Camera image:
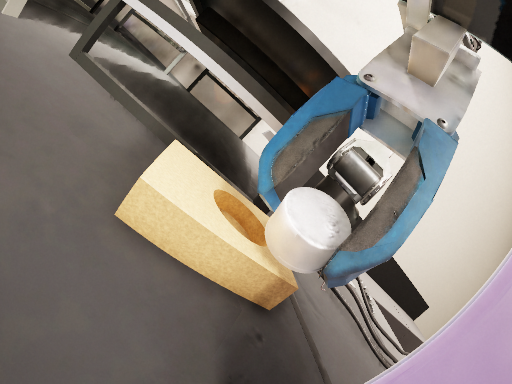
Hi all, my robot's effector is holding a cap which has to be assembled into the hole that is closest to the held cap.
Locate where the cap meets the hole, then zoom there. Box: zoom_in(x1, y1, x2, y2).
zoom_in(180, 120, 380, 320)
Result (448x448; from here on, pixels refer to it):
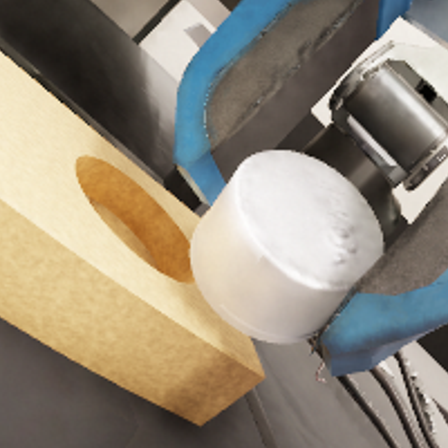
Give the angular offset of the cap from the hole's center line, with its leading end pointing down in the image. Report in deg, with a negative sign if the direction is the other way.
9
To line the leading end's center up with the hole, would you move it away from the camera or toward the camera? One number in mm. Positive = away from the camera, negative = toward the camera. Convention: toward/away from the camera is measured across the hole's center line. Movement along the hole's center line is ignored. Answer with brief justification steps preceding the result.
Leading end at (266, 269), hole at (140, 217)
Gap along the axis ≈ 14.1 mm
Pushed straight in, it lands at (225, 305)
Its miss has a component of 2.0 px away from the camera
Scale that way ≈ 1.2 px/mm
Offset = 2.0 / 1.2 = 1.7 mm
Answer: -1.7
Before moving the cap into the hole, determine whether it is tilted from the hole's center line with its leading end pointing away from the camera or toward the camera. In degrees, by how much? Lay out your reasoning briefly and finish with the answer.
If it were straight, the cap would be seen about 78° from end-on
It's seen about 44° from end-on
Its rear end leans 78 - 44 = 34° toward the camera, so its leading end points away from the camera
Answer: 34° away
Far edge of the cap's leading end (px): (295, 224)
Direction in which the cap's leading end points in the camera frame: [-0.33, 0.66, 0.68]
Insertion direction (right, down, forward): [-0.70, 0.69, 0.19]
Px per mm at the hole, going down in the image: 3.9
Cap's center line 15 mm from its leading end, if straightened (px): (311, 229)
